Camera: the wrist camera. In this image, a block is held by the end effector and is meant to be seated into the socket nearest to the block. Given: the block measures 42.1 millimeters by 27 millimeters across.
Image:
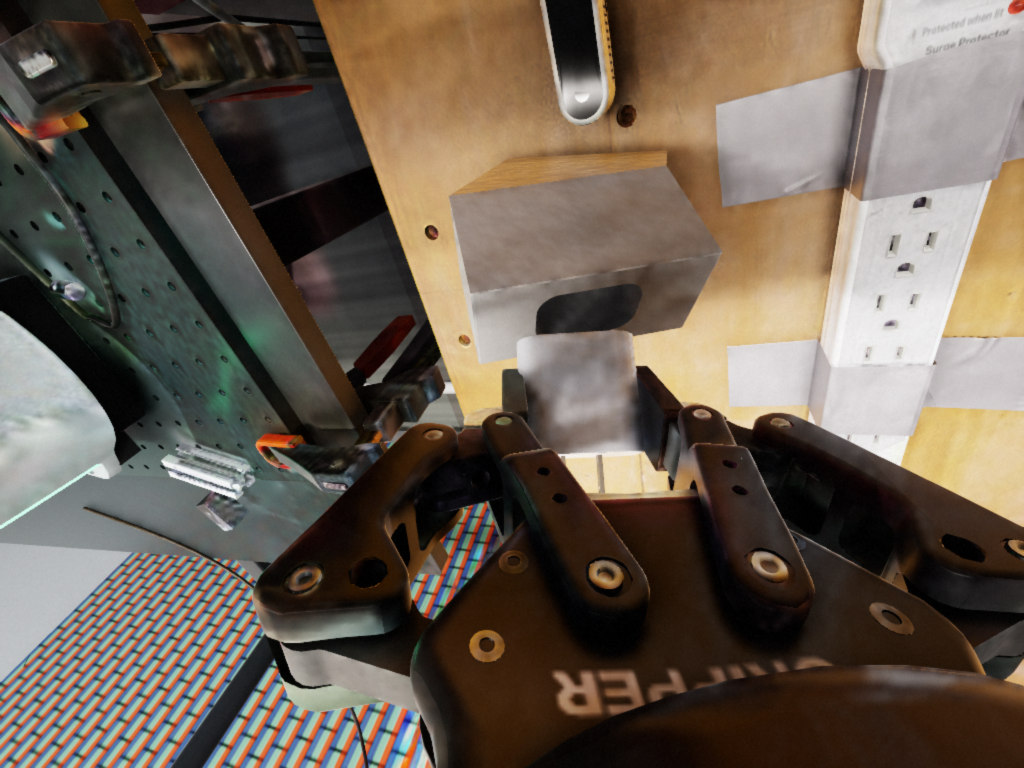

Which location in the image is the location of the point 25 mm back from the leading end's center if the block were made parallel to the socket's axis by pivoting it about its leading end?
(593, 401)

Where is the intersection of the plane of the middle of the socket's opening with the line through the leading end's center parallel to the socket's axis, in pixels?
(562, 312)

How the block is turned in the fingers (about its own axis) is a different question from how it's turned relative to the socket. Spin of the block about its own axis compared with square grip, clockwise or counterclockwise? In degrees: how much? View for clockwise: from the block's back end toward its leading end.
counterclockwise, 6°

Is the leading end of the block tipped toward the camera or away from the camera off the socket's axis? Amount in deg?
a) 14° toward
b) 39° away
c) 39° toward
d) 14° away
a

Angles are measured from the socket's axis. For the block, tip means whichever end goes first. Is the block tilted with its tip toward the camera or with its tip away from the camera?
It's tilted 14° with its tip toward the camera.

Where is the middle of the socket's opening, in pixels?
(587, 313)

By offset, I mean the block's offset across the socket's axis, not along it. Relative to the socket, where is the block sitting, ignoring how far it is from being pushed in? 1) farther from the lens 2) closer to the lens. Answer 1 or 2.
2

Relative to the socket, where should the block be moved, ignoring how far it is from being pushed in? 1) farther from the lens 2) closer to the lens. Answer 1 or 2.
1

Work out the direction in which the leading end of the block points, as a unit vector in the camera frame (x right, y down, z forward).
[-0.03, -0.97, 0.22]

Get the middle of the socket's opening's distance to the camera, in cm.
18.1 cm

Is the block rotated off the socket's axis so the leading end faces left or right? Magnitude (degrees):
right, 15°

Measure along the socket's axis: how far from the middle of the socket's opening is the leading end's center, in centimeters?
1.57 cm

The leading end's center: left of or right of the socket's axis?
left

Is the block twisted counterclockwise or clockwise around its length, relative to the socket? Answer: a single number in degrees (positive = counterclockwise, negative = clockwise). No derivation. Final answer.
+6
